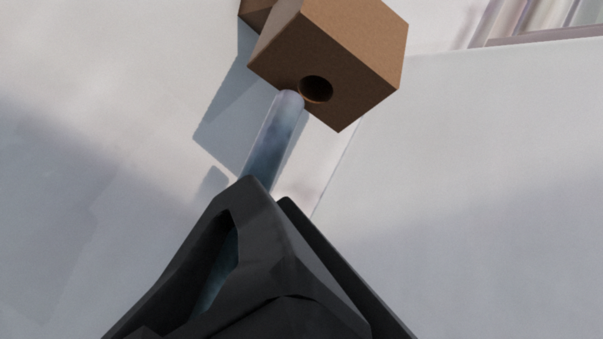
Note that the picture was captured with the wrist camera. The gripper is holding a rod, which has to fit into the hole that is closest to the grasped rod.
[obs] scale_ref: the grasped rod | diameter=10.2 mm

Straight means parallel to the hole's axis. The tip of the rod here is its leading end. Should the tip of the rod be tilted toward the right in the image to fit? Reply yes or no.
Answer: no

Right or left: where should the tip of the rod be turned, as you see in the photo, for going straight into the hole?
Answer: left

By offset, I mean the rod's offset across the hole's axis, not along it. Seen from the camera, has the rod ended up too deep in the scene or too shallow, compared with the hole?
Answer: Too deep

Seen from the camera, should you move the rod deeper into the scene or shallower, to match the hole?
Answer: Shallower

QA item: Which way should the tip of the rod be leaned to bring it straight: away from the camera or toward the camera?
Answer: The tip should be leaned 2° away from the camera.

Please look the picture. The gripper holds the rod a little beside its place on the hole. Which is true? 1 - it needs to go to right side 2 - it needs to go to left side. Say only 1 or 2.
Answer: 1

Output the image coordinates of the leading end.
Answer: (290, 99)

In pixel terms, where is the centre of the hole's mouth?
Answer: (315, 89)

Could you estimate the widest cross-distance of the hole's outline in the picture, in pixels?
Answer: 36

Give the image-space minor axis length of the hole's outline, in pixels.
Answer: 27

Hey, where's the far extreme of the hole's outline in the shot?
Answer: (311, 102)

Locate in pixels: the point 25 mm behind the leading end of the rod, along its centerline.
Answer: (267, 153)

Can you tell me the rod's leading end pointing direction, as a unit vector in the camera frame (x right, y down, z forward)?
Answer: [0.28, -0.74, 0.61]

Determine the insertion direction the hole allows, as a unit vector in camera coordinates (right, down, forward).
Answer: [0.21, -0.74, 0.64]

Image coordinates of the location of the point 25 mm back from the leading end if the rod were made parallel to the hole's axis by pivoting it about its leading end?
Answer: (272, 152)

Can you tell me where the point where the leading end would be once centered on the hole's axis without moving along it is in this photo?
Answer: (314, 94)

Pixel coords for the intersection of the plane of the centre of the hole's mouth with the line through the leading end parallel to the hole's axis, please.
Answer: (292, 94)
